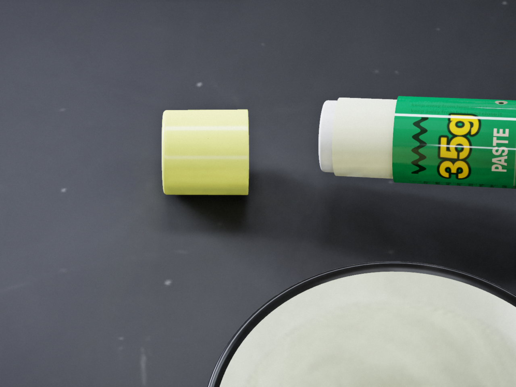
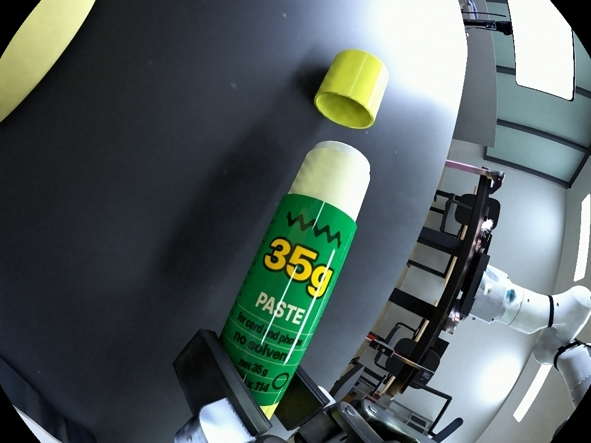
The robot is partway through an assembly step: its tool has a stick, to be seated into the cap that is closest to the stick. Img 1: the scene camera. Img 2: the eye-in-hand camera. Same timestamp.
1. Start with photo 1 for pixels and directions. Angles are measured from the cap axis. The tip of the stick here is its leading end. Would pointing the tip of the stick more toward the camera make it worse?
No
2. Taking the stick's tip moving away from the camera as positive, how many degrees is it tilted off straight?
14°
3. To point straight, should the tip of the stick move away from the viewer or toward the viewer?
toward
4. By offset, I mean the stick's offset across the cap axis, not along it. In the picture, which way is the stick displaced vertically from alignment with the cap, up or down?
Up
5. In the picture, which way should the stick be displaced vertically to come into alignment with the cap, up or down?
Down
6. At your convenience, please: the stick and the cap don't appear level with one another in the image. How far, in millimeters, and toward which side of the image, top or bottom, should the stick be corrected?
Toward the bottom, 5.6 mm
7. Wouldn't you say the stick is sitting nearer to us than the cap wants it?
Yes
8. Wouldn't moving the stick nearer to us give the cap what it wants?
No
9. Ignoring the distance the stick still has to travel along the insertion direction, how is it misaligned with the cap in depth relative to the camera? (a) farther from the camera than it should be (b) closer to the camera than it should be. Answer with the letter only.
b
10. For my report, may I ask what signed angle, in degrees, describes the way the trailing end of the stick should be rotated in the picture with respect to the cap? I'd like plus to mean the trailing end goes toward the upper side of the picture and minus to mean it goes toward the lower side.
+3°
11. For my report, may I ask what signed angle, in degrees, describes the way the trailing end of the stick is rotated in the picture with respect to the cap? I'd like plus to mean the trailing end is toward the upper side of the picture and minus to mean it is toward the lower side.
-3°
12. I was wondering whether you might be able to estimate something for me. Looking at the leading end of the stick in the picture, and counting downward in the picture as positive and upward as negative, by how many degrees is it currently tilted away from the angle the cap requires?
-3°
